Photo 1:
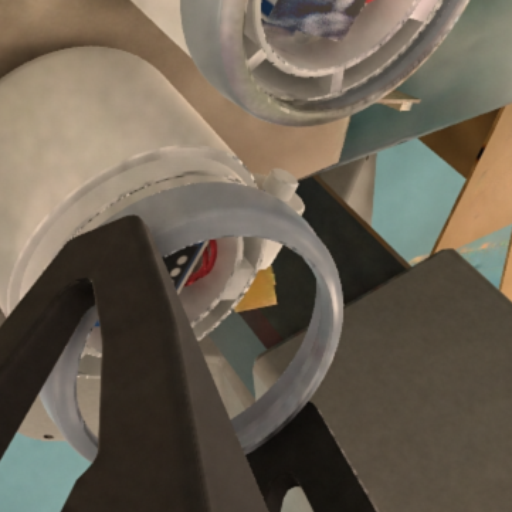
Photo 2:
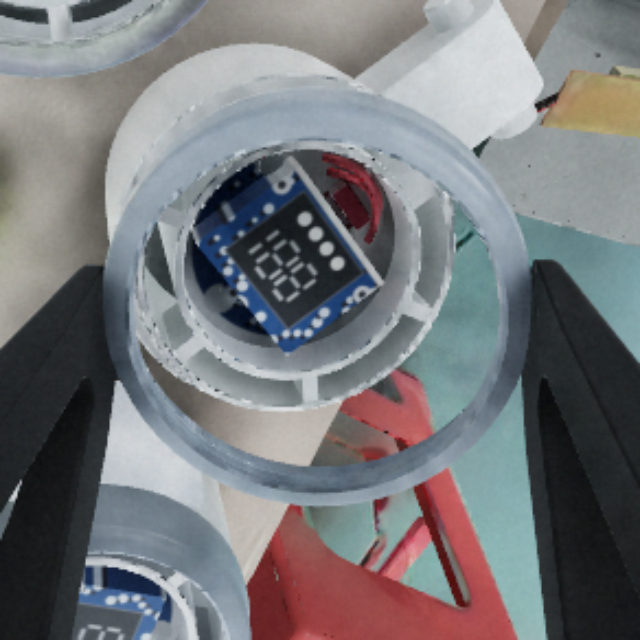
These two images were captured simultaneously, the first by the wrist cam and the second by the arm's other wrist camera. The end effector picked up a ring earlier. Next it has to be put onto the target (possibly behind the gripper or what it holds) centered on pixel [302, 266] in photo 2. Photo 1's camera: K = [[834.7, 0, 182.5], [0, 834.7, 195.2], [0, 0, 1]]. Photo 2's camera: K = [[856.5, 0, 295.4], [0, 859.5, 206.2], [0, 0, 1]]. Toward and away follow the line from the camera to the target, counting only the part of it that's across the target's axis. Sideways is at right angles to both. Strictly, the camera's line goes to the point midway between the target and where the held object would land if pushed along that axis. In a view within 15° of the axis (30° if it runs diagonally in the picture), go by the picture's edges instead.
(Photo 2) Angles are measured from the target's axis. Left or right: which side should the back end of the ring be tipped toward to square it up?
Right
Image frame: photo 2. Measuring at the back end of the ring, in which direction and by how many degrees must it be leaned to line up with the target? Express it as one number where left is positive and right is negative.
-16°
